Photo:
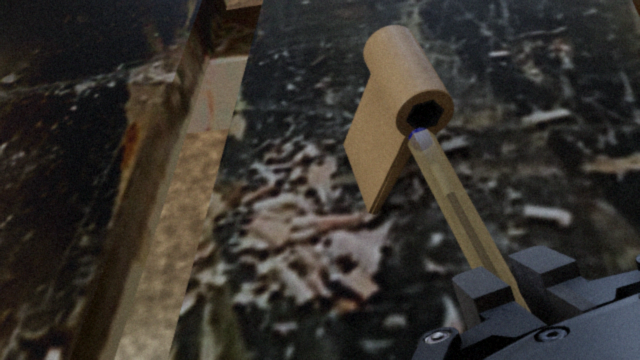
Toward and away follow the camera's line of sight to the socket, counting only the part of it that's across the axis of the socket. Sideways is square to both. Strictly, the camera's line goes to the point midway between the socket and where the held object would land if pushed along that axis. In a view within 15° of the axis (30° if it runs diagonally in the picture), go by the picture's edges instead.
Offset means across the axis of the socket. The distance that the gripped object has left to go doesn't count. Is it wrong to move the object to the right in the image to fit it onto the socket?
No

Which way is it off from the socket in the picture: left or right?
Left

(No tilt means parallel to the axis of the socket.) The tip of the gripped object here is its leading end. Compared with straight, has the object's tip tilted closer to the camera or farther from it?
Closer to the camera.

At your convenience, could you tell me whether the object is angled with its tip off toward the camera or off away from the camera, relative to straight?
Toward
